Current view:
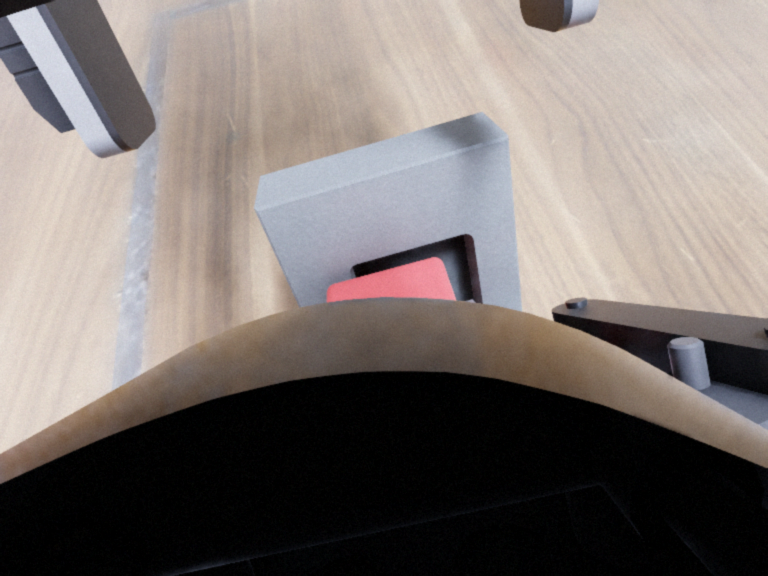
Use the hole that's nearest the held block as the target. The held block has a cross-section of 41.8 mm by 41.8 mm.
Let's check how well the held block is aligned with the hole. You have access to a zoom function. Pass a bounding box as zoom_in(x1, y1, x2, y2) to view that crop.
zoom_in(260, 120, 600, 460)
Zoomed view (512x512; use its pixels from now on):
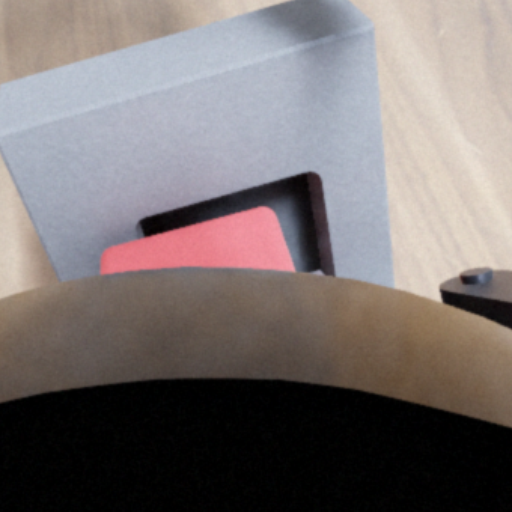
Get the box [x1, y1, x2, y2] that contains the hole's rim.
[131, 168, 340, 354]
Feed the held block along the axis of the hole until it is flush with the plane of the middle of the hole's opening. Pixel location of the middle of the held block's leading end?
(203, 282)
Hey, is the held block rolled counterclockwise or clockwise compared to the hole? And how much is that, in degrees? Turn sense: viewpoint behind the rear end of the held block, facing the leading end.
1 degree counterclockwise
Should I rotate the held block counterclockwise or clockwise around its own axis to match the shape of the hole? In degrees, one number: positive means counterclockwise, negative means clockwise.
-1
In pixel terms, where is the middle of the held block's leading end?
(205, 289)
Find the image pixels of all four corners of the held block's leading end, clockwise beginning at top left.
(100, 246), (269, 200), (298, 328), (150, 365)
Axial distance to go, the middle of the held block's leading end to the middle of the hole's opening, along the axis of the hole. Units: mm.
2.7 mm
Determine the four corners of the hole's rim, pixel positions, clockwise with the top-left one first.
(131, 221), (320, 168), (340, 309), (178, 354)
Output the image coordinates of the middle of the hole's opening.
(243, 268)
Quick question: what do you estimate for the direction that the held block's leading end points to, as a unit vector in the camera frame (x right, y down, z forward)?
[-0.08, -0.57, 0.81]
